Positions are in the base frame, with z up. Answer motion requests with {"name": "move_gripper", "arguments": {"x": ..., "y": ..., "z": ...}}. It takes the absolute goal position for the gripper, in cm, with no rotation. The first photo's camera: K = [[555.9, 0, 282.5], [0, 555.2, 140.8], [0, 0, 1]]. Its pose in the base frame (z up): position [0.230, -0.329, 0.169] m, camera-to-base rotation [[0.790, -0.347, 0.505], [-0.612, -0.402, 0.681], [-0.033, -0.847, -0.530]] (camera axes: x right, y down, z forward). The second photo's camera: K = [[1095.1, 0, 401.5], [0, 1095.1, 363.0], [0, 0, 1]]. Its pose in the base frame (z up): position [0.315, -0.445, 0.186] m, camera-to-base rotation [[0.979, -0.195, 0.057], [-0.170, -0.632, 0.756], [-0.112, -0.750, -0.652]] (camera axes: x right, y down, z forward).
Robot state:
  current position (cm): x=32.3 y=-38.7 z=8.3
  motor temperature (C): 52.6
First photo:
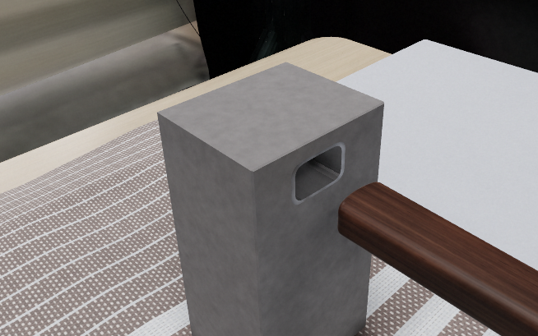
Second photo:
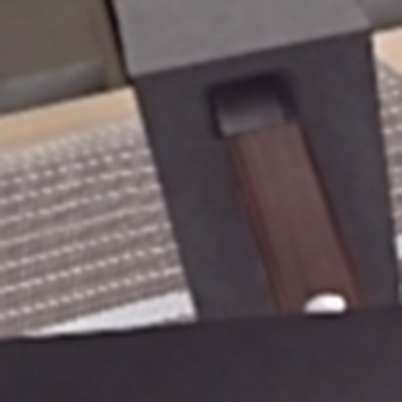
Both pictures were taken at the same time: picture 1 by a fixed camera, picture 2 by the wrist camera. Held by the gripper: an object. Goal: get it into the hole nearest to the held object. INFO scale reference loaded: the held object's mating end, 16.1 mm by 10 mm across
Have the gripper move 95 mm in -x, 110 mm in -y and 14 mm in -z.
{"name": "move_gripper", "arguments": {"x": 22.8, "y": -49.7, "z": 6.9}}
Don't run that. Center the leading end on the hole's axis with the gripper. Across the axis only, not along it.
{"name": "move_gripper", "arguments": {"x": 32.3, "y": -38.7, "z": 8.7}}
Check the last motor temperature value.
52.6 C
